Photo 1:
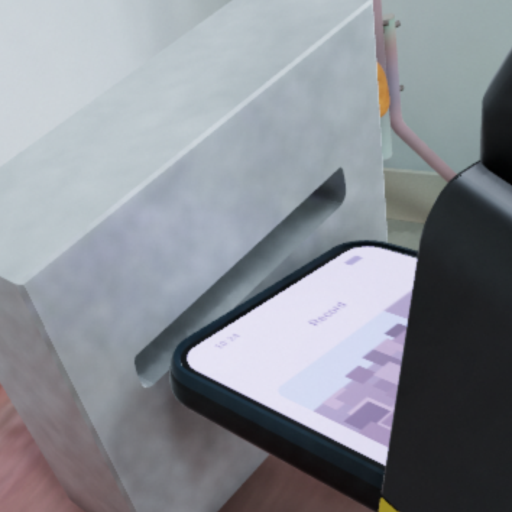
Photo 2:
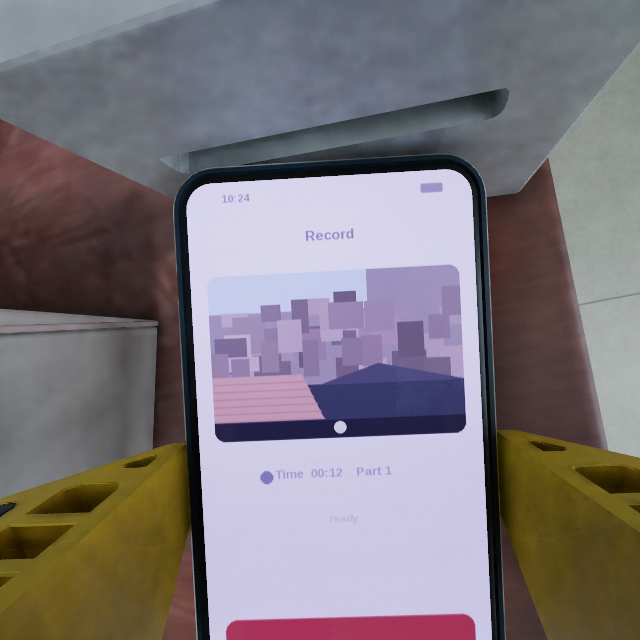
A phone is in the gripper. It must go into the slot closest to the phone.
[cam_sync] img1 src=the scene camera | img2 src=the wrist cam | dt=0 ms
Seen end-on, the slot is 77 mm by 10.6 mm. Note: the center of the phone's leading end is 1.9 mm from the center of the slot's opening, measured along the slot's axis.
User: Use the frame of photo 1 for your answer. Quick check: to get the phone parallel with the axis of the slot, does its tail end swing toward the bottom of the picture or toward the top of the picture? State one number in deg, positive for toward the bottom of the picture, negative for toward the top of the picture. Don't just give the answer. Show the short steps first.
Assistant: Leading end at (262, 303)
30 mm back along its center line: (373, 347)
If it were straight, that would be at (373, 346)
The difference has a component of 1.0 px toward the bottom of the picture
At about 4.73 px/mm, that's 1.0 / 4.73 = 0.2 mm
Its tail end leans asin(0.2 / 30) = 0° that way
Answer: 0

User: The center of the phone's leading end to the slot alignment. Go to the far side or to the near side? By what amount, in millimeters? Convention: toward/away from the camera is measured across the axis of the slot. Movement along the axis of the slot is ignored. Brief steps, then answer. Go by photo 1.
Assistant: Photo 1: leading end at (262, 303), slot at (250, 271)
Photo 2: leading end at (326, 164), slot at (316, 139)
Let g be the gap along the axis, d the offset away from photo 1's camera, and s the offset downward in photo 1
s ≈ 6.1 mm
In photo 1 it looks 5.4 mm out along the axis: 0.82 g + 0.57 d - 0.01 s = 5.4
In photo 2 it looks 2.1 mm across the axis (right is positive): 0.82 d - 0.57 s = 2.1
Solving: g = 1.9 mm, d = 6.8 mm
Answer: Near side, 6.8 mm

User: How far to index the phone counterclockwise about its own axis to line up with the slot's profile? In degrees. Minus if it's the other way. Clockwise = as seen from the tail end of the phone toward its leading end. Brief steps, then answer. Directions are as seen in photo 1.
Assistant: Across its leading end, its midline runs from (262, 287) to (262, 319)
Matched to the slot, that would run from (259, 289) to (265, 317)
So it's rolled about 14° clockwise
Answer: 14

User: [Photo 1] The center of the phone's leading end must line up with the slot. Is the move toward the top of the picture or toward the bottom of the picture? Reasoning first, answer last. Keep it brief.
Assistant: Leading end at (262, 303), slot at (250, 271)
Gap along the axis ≈ 1.9 mm
Pushed straight in, it lands at (256, 301)
Its miss has a component of 25.9 px toward the bottom of the picture
Scale that way ≈ 4.24 px/mm
Offset = 25.9 / 4.24 = 6.1 mm
Answer: Up
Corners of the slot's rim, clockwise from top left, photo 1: (131, 359), (343, 164), (347, 199), (144, 392)
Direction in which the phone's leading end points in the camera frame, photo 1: [-0.66, -0.36, 0.67]
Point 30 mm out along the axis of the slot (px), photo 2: (323, 273)
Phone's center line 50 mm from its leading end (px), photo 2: (335, 364)
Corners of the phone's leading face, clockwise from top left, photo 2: (190, 164), (464, 148), (450, 164), (204, 178)
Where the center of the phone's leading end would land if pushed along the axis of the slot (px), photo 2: (326, 156)

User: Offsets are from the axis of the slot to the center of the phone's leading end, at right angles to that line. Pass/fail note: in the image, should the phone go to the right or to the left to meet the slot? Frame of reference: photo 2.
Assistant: To the left

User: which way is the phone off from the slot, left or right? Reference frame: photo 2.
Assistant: right
